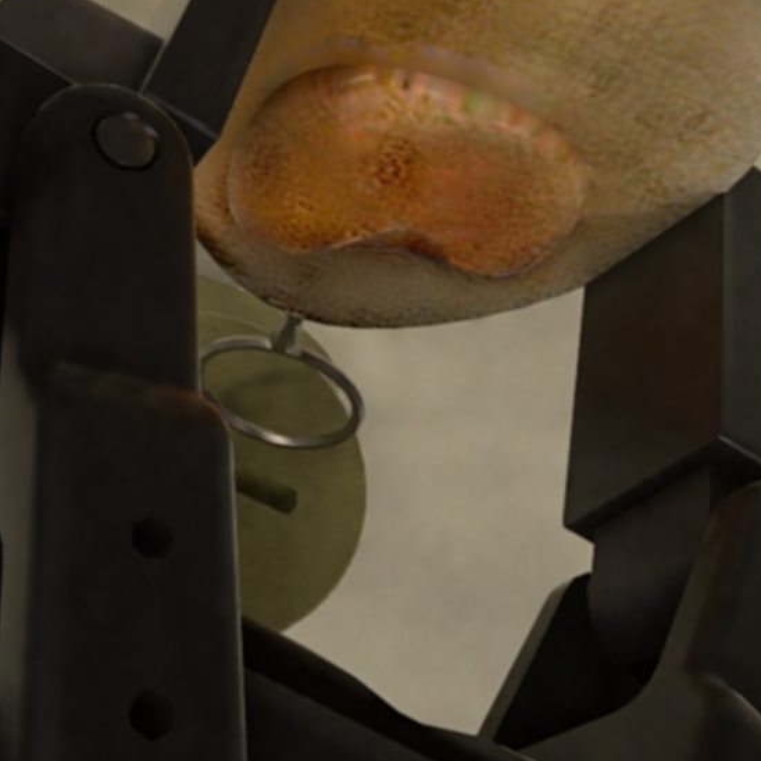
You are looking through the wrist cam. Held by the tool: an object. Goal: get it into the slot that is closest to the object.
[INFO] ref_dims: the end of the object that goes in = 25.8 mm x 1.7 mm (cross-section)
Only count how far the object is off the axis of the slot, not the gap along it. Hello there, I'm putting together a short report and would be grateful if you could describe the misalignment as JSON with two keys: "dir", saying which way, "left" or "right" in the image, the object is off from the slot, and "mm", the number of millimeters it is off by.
{"dir": "right", "mm": 4.1}
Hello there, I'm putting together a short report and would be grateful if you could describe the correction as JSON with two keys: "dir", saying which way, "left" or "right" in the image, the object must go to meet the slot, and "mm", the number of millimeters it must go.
{"dir": "left", "mm": 4.1}
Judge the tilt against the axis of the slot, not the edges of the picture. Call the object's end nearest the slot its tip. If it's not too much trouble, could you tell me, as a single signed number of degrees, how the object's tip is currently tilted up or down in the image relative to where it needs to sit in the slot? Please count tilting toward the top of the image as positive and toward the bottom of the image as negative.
-2.7°
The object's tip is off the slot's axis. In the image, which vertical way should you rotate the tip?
Up
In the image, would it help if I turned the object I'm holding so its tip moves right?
Yes
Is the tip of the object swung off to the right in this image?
No.
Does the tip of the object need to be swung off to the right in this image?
Yes.
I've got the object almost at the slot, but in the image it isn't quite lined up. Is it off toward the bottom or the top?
top
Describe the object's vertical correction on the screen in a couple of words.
Move it down
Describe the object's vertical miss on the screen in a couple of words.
Too far up
